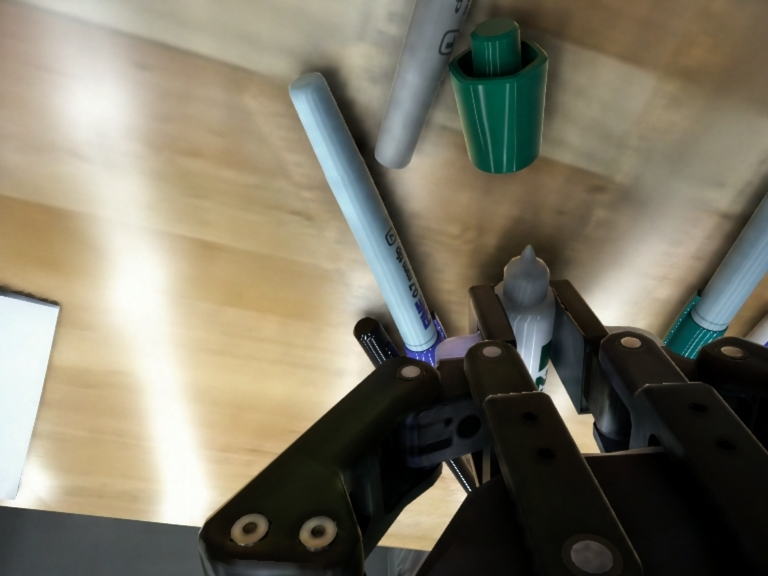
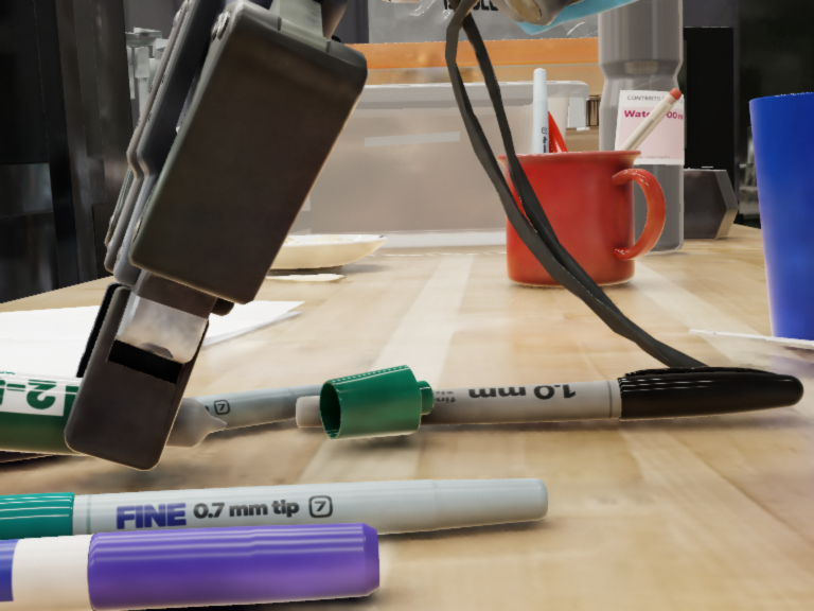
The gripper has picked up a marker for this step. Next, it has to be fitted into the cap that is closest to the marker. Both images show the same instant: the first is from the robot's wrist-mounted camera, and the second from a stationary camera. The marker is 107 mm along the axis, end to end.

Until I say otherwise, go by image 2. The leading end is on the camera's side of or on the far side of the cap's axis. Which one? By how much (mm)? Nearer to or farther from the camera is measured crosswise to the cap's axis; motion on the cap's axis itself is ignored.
Camera's side, 5 mm
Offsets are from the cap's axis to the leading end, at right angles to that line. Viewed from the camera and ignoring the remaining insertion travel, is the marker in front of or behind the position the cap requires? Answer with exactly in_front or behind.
in_front
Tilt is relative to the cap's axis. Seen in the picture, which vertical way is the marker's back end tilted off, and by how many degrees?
Up, 11°
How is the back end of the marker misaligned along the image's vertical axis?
Tilted up
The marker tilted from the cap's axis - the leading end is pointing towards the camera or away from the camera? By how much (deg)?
Towards, 6°
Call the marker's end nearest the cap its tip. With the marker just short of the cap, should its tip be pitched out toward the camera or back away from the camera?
Back away from the camera
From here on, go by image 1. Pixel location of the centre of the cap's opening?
(504, 153)
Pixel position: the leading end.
(529, 245)
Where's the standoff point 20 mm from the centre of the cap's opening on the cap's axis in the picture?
(508, 221)
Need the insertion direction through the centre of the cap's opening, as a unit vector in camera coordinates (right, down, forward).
[-0.20, -0.68, -0.70]
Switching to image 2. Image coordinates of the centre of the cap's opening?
(330, 410)
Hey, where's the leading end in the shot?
(226, 425)
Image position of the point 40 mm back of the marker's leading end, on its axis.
(54, 411)
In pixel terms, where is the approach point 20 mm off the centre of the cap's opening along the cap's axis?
(255, 418)
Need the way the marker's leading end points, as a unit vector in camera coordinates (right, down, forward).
[0.94, 0.12, 0.31]
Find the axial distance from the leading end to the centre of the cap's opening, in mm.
29 mm
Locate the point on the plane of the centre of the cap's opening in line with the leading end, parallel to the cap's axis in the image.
(337, 412)
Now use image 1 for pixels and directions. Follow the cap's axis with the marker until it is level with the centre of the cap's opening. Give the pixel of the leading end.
(526, 149)
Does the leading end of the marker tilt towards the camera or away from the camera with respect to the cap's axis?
Away
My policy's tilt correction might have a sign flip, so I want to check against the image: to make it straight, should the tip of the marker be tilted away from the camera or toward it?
The tip should be tilted toward the camera.
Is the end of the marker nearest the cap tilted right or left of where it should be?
right
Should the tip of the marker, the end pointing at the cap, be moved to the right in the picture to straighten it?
No
